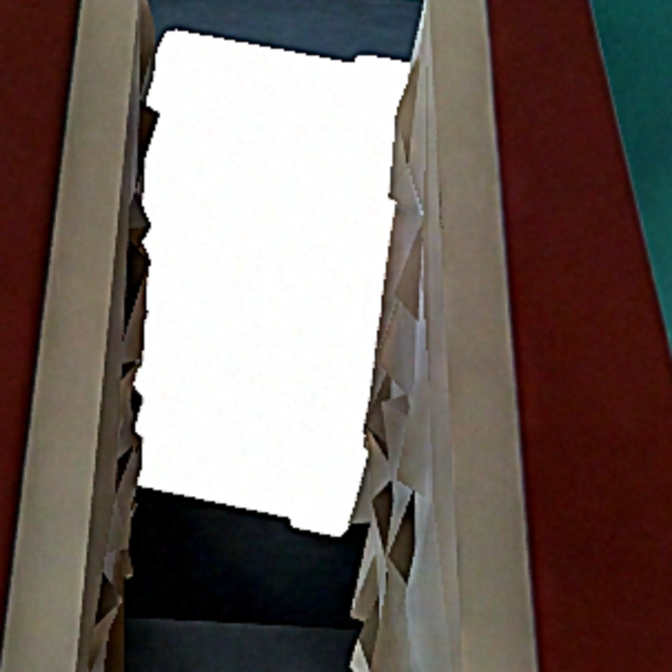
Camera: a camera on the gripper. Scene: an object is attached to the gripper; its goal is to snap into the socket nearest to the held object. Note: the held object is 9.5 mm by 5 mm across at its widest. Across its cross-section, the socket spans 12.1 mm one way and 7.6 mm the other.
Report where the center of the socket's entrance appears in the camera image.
[226, 552]
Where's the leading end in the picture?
[242, 473]
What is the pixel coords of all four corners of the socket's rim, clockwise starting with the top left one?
[80, 479], [378, 495], [381, 631], [65, 613]
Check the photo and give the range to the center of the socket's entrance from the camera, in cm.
10.5 cm
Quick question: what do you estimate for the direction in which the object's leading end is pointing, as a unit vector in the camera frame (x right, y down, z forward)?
[-0.06, 0.76, 0.65]
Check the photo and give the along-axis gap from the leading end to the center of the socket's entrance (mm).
0.3
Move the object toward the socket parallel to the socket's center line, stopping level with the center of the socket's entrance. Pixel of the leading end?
[242, 479]
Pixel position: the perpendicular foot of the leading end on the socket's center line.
[226, 546]
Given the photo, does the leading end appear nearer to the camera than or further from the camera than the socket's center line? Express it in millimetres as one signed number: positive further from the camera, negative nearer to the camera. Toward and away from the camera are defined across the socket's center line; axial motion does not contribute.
4.4
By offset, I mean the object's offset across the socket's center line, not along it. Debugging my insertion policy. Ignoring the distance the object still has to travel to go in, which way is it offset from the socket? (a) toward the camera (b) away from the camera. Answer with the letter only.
b
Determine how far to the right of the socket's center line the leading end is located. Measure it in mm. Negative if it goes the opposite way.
0.4
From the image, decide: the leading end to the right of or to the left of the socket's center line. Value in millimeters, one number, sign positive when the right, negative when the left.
0.4
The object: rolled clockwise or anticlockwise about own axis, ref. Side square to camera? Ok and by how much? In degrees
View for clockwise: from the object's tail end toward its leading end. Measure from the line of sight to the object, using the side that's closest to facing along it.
9° clockwise
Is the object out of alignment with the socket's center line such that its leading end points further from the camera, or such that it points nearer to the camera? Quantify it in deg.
4° further
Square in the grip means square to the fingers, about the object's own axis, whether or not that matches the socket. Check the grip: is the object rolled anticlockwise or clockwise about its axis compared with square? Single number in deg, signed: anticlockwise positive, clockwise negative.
-11
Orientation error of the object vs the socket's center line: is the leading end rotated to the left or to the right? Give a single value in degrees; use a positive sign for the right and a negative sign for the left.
-1
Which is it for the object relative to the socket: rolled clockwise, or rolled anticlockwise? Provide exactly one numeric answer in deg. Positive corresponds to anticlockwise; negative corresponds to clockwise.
-11
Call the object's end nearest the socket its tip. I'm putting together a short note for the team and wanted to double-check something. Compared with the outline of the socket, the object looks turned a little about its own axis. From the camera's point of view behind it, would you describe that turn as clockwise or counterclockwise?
Clockwise
